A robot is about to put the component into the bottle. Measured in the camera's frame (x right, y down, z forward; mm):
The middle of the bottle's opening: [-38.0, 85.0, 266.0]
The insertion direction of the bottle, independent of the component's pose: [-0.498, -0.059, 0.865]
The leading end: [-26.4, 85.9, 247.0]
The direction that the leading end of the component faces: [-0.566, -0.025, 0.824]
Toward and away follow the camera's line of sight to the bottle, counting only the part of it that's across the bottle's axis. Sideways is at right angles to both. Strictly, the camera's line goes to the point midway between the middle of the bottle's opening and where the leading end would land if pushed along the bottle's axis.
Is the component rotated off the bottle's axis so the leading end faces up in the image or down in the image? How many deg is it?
Down, 5°

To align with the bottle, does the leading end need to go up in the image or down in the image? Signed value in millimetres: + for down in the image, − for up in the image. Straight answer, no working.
0.7

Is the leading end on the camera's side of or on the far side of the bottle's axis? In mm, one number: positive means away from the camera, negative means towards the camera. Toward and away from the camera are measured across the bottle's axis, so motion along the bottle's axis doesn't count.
0.2

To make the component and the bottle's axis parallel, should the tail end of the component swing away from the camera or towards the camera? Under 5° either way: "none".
none
